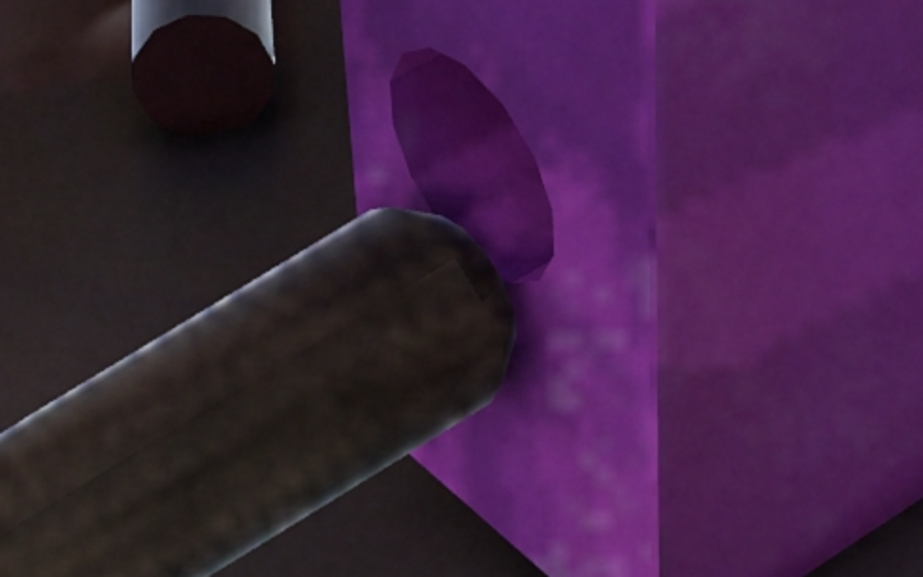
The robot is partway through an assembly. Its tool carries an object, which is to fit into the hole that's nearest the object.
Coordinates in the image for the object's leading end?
x=467, y=284
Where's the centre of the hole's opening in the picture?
x=470, y=167
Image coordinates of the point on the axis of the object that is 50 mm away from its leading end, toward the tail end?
x=148, y=477
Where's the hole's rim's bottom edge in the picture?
x=536, y=282
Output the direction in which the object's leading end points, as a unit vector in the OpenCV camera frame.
[0.75, -0.48, 0.46]
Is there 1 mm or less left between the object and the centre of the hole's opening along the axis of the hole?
Yes
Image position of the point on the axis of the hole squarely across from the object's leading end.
x=466, y=169
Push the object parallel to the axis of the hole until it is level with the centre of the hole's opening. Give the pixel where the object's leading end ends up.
x=471, y=281
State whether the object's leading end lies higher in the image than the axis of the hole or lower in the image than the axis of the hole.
Lower
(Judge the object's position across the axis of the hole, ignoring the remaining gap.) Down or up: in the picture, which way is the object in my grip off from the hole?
down
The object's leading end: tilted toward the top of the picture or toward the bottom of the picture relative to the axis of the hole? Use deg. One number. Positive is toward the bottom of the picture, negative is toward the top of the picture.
-1
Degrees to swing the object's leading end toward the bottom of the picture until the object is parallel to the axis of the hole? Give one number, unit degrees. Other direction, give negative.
1
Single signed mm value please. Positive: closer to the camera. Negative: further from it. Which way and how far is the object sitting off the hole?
-16.0
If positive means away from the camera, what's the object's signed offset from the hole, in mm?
+16.0 mm
